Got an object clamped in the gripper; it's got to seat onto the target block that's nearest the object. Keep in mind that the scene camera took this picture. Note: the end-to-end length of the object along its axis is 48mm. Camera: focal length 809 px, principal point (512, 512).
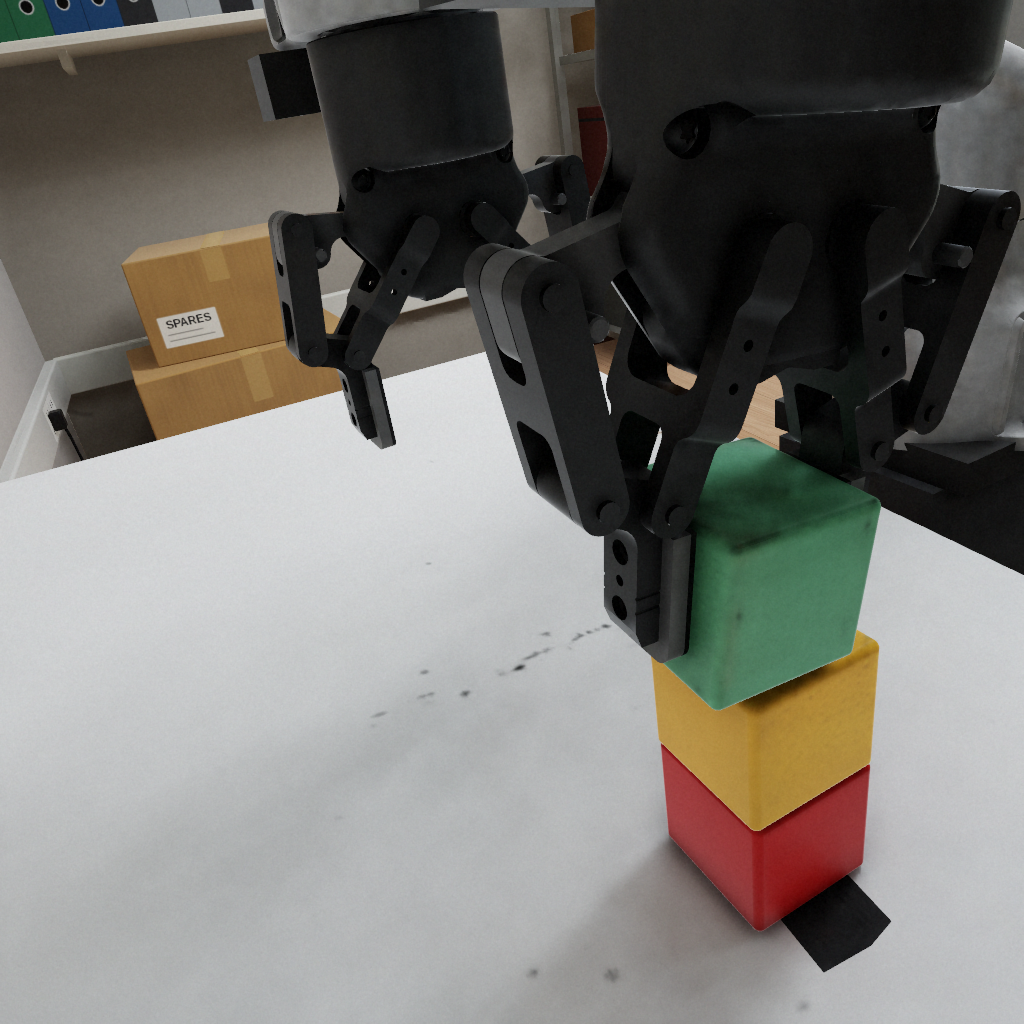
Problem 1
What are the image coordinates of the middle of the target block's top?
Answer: (759, 633)
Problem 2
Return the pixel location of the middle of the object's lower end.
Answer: (726, 636)
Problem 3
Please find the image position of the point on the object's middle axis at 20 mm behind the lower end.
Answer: (733, 576)
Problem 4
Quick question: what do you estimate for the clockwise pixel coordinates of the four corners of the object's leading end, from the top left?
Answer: (610, 618), (735, 573), (854, 656), (715, 716)
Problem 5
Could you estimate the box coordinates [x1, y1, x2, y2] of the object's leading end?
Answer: [610, 573, 854, 716]
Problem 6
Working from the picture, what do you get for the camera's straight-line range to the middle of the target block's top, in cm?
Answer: 25.0 cm
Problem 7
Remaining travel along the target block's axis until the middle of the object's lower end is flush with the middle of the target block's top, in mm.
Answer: 7.1 mm
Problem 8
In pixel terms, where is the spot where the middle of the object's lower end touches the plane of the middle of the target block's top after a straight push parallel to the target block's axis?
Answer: (727, 656)
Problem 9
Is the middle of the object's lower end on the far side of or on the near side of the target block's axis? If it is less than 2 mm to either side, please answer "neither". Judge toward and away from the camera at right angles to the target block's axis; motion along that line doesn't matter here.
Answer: Near side
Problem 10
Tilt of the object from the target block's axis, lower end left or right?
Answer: Left
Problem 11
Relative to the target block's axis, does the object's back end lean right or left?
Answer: Right
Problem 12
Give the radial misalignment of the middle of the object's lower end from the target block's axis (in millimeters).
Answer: 14.2
